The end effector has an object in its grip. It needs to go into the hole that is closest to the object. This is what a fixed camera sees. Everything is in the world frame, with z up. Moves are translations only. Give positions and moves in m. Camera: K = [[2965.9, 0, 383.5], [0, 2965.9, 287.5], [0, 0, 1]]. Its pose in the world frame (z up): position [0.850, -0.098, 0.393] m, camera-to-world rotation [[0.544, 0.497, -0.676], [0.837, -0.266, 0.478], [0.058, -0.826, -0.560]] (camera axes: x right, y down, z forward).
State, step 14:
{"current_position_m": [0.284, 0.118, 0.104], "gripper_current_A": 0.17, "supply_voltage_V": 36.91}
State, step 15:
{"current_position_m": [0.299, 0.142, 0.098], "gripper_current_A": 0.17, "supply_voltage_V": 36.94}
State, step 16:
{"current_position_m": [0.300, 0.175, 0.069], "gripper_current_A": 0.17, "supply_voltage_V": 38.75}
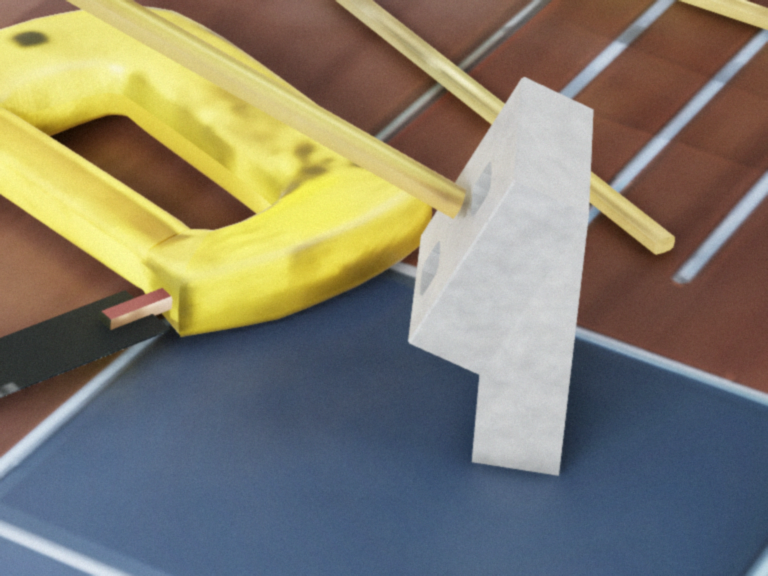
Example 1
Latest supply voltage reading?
38.75 V
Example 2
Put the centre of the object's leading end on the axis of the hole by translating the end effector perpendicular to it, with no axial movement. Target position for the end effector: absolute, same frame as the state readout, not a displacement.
[0.303, 0.176, 0.076]
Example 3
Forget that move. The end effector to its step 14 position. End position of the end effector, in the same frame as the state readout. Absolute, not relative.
[0.284, 0.118, 0.104]
